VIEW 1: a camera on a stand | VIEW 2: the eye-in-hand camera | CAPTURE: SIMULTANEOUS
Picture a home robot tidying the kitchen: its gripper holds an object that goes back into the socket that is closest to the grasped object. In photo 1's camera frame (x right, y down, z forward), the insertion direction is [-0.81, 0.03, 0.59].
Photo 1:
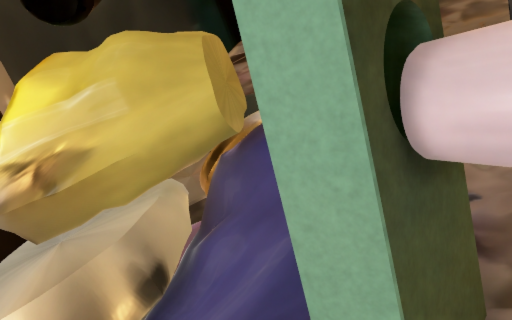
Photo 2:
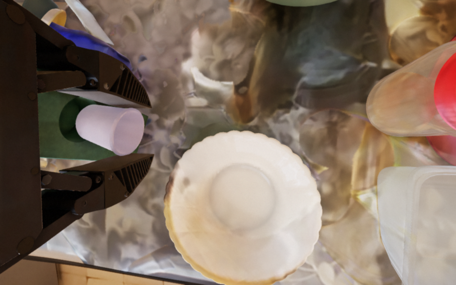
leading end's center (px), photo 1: (421, 101)
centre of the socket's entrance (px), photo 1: (414, 73)
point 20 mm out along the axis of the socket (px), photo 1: (493, 63)
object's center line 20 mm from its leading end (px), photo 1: (499, 95)
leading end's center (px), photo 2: (90, 121)
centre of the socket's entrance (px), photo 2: (81, 120)
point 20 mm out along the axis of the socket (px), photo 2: (103, 125)
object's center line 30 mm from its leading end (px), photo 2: (121, 130)
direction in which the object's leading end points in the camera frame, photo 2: [-0.96, -0.25, 0.14]
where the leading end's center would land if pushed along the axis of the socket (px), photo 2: (90, 121)
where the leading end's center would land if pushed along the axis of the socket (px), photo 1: (419, 102)
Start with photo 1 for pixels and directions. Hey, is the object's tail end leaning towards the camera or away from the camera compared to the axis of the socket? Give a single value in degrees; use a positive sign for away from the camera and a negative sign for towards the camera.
0
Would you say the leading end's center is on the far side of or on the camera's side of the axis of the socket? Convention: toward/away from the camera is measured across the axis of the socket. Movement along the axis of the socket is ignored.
far side
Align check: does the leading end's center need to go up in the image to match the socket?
yes
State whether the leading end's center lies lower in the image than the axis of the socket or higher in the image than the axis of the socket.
lower
